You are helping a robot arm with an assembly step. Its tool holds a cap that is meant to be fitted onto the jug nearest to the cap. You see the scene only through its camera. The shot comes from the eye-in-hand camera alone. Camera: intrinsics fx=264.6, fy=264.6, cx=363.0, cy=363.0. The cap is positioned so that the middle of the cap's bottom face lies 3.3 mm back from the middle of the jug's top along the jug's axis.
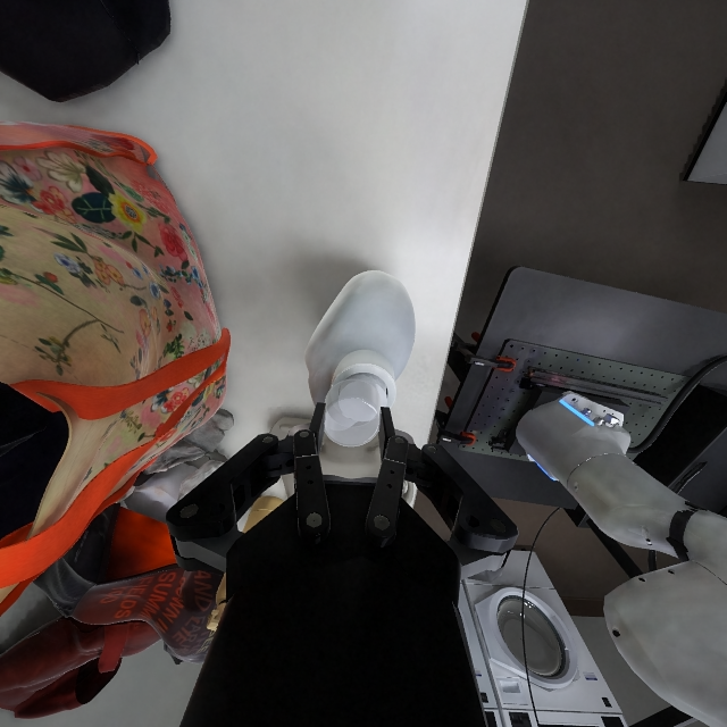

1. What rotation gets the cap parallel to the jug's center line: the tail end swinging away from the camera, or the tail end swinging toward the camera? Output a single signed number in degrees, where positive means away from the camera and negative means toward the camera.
+2
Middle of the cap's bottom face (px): (352, 404)
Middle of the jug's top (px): (362, 401)
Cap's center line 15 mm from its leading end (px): (352, 414)
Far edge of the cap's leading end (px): (352, 427)
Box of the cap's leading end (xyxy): [324, 378, 380, 427]
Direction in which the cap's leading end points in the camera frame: [-0.01, -0.39, 0.92]
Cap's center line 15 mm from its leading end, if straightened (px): (352, 415)
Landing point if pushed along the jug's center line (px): (353, 401)
